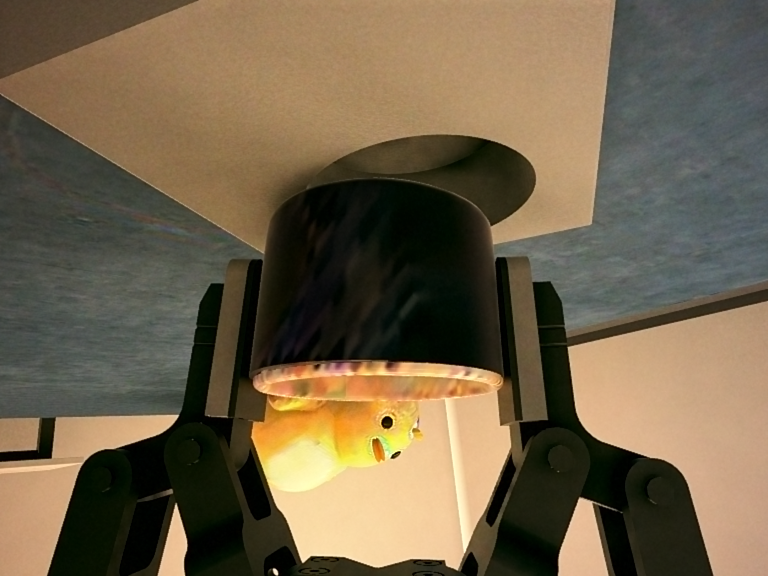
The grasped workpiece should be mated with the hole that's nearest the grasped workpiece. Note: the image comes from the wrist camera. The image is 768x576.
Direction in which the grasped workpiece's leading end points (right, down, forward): [0.02, -0.95, 0.30]
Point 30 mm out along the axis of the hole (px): [431, 315]
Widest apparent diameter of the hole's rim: 235 px
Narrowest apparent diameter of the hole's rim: 109 px
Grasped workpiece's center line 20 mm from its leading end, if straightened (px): [385, 299]
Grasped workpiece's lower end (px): [378, 225]
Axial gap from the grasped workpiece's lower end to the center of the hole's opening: 0.0042 m
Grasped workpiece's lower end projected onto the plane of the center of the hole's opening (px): [376, 210]

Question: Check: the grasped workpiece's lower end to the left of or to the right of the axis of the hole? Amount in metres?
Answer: 0.0107 m left

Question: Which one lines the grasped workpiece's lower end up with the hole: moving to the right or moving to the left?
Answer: Right
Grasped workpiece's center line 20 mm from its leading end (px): [376, 299]

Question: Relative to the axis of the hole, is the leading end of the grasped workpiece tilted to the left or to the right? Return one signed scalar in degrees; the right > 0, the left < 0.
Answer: +6
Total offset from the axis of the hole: 0.0108 m
